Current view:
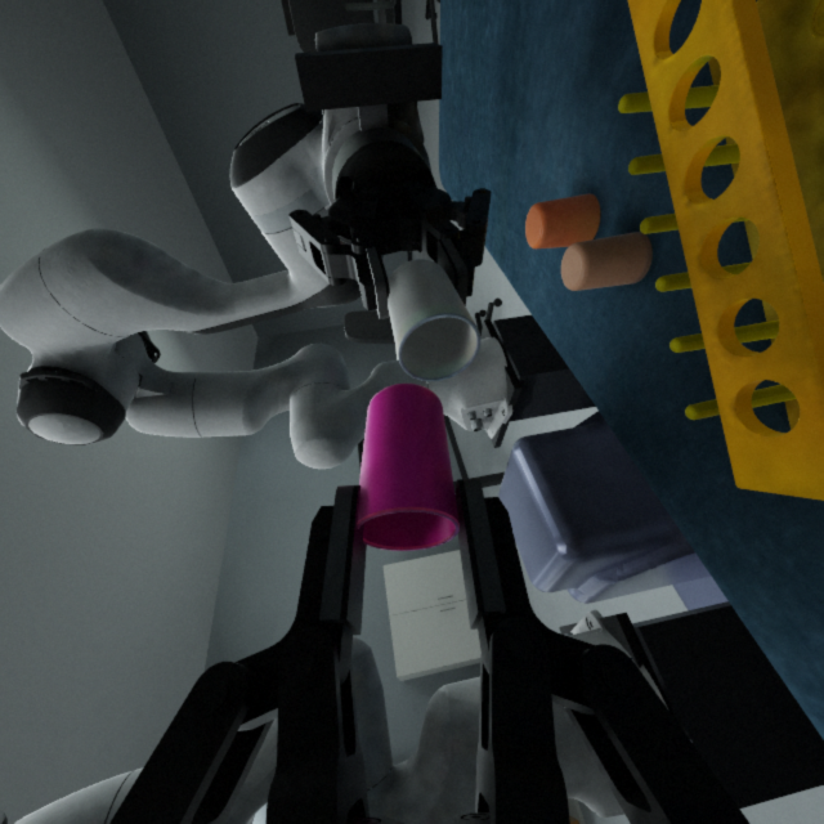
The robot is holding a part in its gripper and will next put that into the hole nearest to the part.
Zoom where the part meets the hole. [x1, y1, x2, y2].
[250, 230, 600, 580]
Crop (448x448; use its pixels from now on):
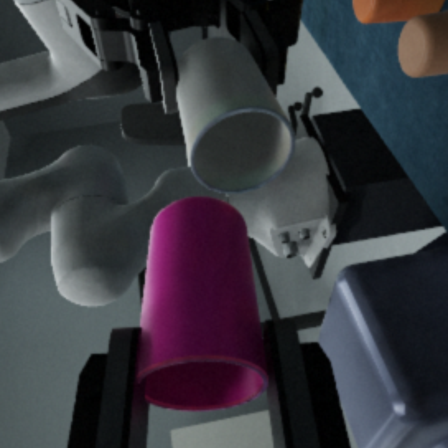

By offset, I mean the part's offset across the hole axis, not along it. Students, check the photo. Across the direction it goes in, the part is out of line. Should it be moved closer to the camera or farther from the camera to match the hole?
Closer

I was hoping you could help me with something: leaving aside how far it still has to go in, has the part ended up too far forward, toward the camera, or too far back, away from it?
back

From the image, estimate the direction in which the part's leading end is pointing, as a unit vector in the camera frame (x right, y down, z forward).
[-0.04, -0.77, 0.64]

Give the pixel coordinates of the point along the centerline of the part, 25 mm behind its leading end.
(201, 290)

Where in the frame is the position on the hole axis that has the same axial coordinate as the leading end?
(258, 194)

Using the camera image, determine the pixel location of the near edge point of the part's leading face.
(187, 193)

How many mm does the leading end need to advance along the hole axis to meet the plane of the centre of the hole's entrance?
18.9 mm

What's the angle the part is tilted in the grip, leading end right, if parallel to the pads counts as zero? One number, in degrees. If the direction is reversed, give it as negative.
0

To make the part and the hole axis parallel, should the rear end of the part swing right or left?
Right

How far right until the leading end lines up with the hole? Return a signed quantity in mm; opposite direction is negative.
20.2

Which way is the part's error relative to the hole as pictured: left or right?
Left

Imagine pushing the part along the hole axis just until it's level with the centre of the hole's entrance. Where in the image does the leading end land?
(189, 183)

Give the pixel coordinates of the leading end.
(198, 223)

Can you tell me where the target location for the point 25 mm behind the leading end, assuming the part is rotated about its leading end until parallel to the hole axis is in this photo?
(214, 288)

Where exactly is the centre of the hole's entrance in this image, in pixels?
(243, 154)
